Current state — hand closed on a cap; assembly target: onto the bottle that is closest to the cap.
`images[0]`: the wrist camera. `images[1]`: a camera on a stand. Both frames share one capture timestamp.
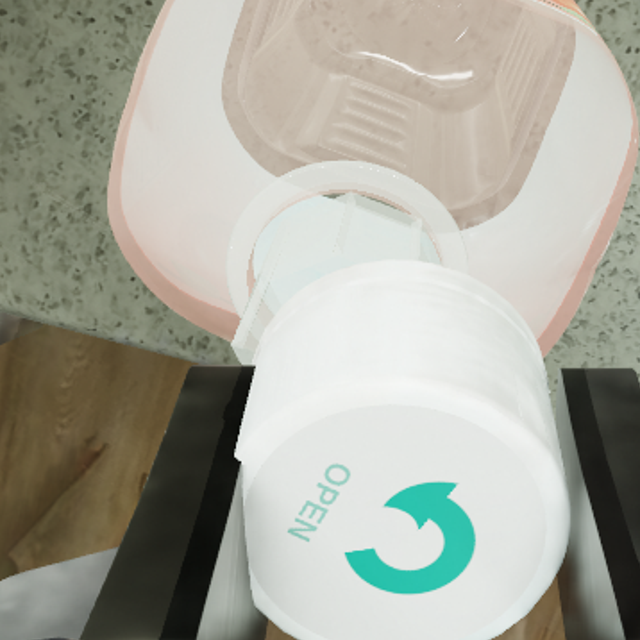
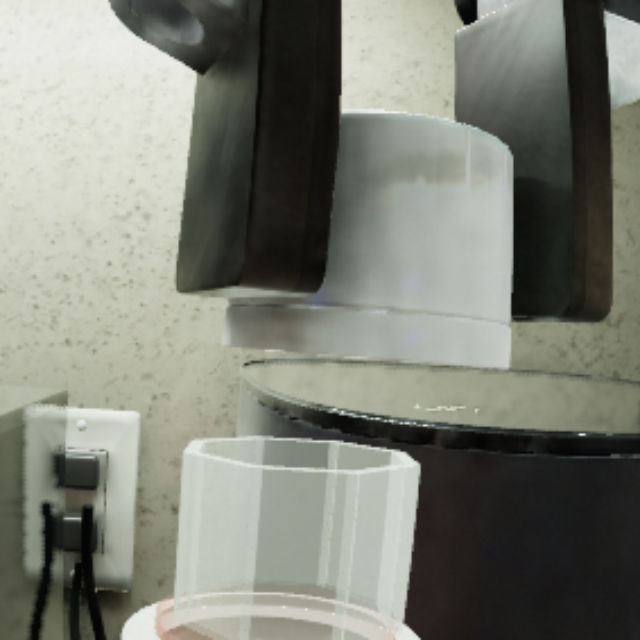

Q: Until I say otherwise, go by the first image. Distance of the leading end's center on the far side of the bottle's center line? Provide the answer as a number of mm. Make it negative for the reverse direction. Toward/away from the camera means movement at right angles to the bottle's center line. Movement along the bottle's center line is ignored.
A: -1.3
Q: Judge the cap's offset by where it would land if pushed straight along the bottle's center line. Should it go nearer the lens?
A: No
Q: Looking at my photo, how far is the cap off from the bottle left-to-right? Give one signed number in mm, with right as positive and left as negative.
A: +6.9 mm
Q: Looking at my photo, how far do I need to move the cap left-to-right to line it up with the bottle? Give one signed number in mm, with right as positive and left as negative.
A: -6.9 mm
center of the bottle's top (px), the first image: (341, 345)
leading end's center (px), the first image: (398, 389)
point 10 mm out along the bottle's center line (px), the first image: (332, 390)
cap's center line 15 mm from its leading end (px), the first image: (394, 475)
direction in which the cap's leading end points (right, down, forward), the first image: [-0.01, -0.35, 0.94]
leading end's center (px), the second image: (365, 358)
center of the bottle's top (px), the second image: (301, 452)
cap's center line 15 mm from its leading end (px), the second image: (374, 218)
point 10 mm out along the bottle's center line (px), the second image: (308, 355)
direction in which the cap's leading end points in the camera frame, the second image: [-0.08, 1.00, 0.01]
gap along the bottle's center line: 10.0 mm
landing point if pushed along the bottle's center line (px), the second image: (359, 452)
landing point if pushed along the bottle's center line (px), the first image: (402, 344)
